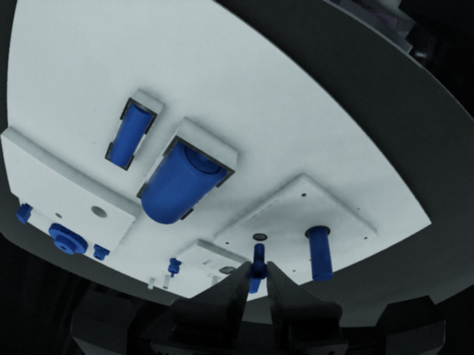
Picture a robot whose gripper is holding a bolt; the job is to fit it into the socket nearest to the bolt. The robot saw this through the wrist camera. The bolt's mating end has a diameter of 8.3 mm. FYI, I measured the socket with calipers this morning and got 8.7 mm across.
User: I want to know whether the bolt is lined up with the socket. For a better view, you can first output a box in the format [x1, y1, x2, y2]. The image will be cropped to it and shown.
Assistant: [190, 190, 290, 290]
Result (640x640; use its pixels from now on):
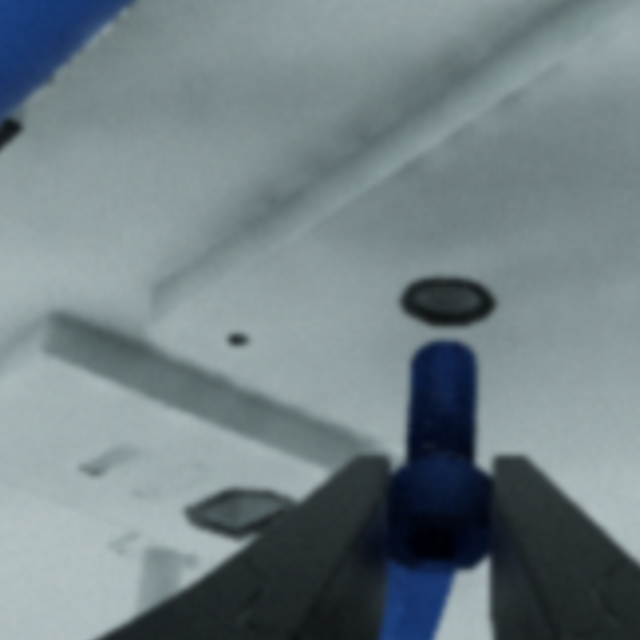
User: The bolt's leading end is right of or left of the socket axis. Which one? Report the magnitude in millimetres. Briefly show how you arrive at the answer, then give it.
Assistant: Leading end at (444, 361), socket at (447, 302)
Gap along the axis ≈ 12.7 mm
Pushed straight in, it lands at (447, 276)
Its miss has a component of 1.1 px left
Scale that way ≈ 7.57 px/mm
Offset = 1.1 / 7.57 = 0.1 mm
=> Left, 0.1 mm
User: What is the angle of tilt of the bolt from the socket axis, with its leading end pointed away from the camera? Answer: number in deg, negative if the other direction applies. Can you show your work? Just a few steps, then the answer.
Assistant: Leading end at (444, 361)
20 mm back along its center line: (441, 486)
If it were straight, that would be at (437, 504)
The difference has a component of 14.5 px toward the camera
At about 3.36 px/mm, that's 14.5 / 3.36 = 4.3 mm
Its rear end leans asin(4.3 / 20) = 12° that way, so its leading end points away from the camera
=> 12
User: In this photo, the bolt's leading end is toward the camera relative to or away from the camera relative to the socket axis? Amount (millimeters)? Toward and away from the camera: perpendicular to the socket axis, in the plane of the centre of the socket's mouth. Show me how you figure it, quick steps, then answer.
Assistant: Leading end at (444, 361), socket at (447, 302)
Gap along the axis ≈ 12.7 mm
Pushed straight in, it lands at (447, 276)
Its miss has a component of 25.7 px toward the camera
Scale that way ≈ 3.92 px/mm
Offset = 25.7 / 3.92 = 6.6 mm
=> Toward, 6.6 mm
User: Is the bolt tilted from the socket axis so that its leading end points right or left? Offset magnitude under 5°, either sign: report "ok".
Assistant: ok
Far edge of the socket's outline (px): (447, 319)
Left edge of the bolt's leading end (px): (410, 360)
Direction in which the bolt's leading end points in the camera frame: [0.08, -0.53, 0.84]
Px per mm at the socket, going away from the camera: 3.8
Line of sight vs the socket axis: 59°
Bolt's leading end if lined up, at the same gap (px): (444, 385)
